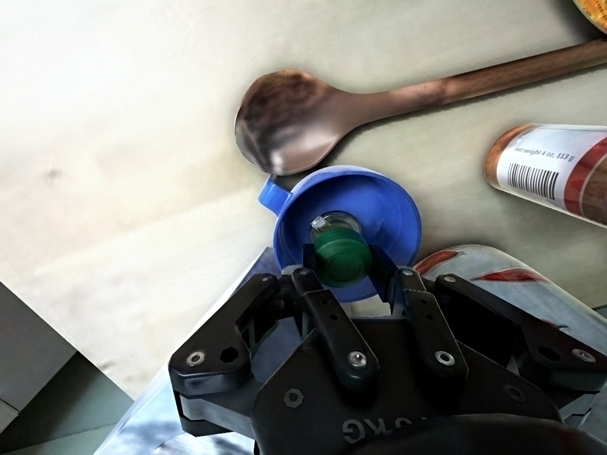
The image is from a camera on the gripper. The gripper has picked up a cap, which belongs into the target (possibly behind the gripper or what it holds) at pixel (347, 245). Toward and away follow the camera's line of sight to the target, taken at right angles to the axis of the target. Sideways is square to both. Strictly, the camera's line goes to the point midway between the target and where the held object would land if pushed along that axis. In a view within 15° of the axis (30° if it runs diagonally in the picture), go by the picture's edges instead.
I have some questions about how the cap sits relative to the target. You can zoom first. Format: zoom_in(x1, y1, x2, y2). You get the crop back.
zoom_in(210, 50, 550, 390)
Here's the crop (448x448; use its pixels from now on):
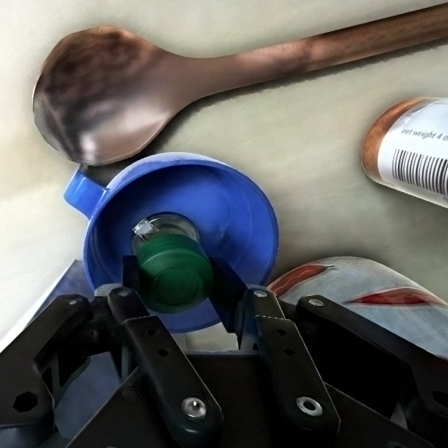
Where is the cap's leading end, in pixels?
(169, 265)
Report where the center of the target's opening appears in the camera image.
(181, 258)
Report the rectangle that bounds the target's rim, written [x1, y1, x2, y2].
[87, 164, 275, 331]
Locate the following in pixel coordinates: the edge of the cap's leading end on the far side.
(180, 292)
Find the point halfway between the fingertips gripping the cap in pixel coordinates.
(170, 271)
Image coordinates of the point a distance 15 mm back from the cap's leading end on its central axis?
(173, 282)
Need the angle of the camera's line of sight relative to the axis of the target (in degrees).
32°
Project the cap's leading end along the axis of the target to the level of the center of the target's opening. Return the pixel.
(168, 263)
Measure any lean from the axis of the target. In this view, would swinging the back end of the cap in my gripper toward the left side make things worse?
Yes
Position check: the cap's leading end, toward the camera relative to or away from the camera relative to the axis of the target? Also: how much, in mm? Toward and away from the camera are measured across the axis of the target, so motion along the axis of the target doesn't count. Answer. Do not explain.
0 mm
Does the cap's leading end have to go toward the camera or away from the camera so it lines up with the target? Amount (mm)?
0 mm
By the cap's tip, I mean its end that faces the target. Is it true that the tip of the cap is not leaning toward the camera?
No
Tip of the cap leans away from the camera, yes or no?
No
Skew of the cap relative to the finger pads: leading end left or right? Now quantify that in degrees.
0°
